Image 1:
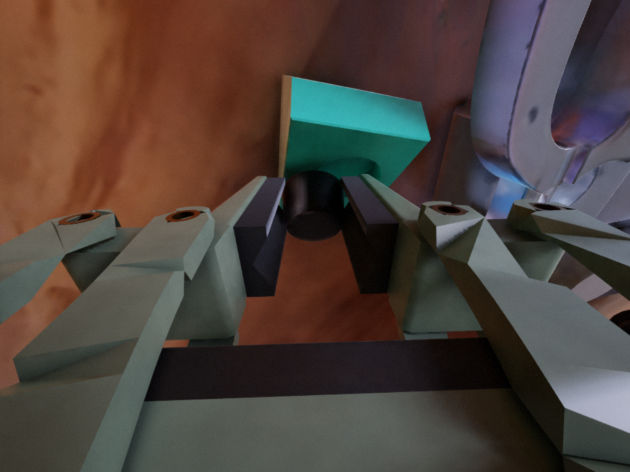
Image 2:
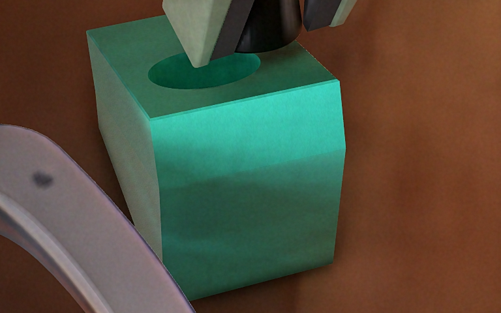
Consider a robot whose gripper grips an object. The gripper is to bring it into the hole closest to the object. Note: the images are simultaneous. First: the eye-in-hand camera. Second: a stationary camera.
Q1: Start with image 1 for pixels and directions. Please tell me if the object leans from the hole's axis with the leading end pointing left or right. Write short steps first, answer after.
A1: Leading end at (313, 193)
10 mm back along its center line: (313, 210)
If it were straight, that would be at (313, 212)
The difference has a component of 0.7 px right
At about 2.23 px/mm, that's 0.7 / 2.23 = 0.3 mm
Its rear end leans asin(0.3 / 10) = 2° that way, so its leading end points left
Final answer: left
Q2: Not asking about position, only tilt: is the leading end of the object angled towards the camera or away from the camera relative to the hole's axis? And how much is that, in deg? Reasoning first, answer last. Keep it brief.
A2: Leading end at (313, 193)
10 mm back along its center line: (313, 210)
If it were straight, that would be at (313, 212)
The difference has a component of 1.8 px towards the camera
At about 1.06 px/mm, that's 1.8 / 1.06 = 1.7 mm
Its rear end leans asin(1.7 / 10) = 10° that way, so its leading end points away from the camera
Final answer: away, 10°
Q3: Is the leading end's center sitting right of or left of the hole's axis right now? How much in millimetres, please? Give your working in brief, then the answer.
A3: Leading end at (313, 193), hole at (347, 179)
Gap along the axis ≈ 7.1 mm
Pushed straight in, it lands at (312, 180)
Its miss has a component of 34.5 px left
Scale that way ≈ 2.1 px/mm
Offset = 34.5 / 2.1 = 16.4 mm
Final answer: left, 16.4 mm
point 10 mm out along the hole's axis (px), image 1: (348, 197)
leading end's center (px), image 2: (252, 29)
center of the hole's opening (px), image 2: (204, 68)
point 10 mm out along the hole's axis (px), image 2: (199, 34)
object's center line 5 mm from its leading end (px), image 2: (251, 14)
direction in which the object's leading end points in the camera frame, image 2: [0.04, 0.84, 0.53]
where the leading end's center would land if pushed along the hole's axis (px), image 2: (254, 53)
